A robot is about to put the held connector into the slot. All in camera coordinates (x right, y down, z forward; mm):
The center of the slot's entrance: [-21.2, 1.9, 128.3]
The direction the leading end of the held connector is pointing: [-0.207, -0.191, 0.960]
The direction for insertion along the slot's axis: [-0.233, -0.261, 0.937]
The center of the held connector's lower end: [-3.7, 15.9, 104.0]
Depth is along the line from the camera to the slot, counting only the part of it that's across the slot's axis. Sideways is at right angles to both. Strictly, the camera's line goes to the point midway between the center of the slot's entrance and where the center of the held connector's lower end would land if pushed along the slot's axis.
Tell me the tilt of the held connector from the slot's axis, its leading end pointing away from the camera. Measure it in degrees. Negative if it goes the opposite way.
4
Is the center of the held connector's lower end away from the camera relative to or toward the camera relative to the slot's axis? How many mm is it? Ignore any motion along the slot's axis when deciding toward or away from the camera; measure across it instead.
10.1 mm away
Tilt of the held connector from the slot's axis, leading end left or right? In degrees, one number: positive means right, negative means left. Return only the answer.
0
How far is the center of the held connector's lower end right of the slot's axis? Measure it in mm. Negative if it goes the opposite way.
7.8
